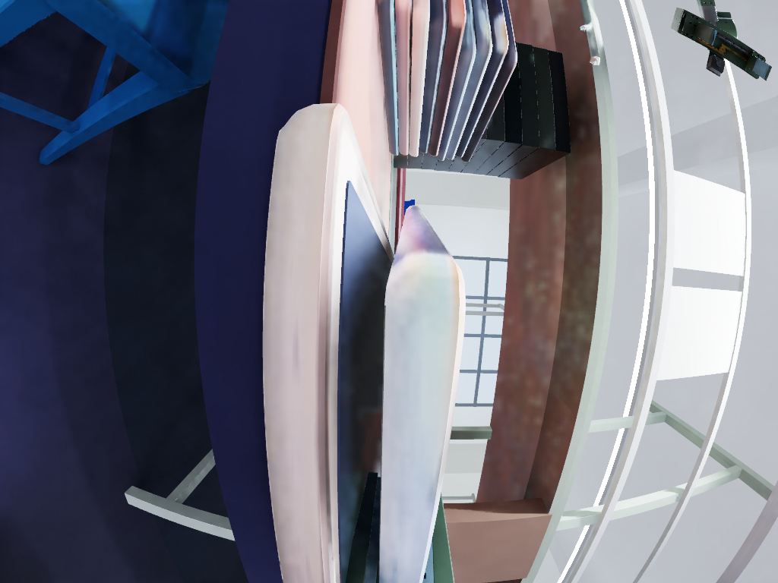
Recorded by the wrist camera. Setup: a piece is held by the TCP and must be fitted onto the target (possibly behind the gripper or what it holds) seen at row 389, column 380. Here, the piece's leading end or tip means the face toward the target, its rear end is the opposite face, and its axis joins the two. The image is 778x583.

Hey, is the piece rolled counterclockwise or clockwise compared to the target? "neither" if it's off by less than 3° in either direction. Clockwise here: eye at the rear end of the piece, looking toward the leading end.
counterclockwise
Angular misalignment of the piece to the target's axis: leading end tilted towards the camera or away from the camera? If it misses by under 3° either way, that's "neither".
neither
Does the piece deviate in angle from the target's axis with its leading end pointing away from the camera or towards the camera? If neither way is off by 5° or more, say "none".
none
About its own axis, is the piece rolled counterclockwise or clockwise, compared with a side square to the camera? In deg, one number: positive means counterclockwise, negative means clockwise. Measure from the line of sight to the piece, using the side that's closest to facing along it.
28
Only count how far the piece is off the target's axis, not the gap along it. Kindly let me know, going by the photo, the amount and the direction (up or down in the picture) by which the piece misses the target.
Up, 14.8 mm
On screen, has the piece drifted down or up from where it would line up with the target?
Up
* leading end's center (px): [398, 365]
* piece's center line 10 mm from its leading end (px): [414, 366]
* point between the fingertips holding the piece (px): [401, 497]
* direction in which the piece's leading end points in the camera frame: [-1.00, -0.04, 0.05]
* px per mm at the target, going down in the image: 1.7
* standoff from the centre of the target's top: 9.5 mm
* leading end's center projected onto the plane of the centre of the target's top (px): [382, 364]
